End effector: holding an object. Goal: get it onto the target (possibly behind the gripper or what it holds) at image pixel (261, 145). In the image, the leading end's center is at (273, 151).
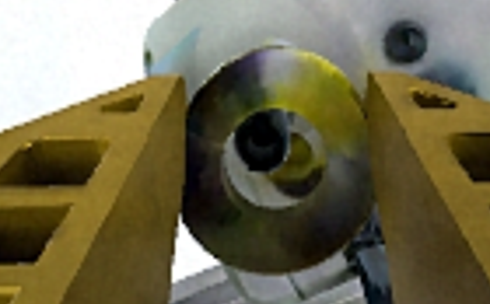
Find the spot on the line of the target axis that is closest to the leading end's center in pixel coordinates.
(260, 166)

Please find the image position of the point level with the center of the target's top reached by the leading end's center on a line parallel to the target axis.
(273, 132)

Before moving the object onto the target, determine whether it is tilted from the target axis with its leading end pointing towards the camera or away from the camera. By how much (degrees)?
2° away

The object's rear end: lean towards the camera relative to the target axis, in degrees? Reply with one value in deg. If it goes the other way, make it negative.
2

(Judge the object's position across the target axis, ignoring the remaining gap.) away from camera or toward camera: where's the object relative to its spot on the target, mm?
toward camera, 3 mm

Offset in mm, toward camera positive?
3 mm
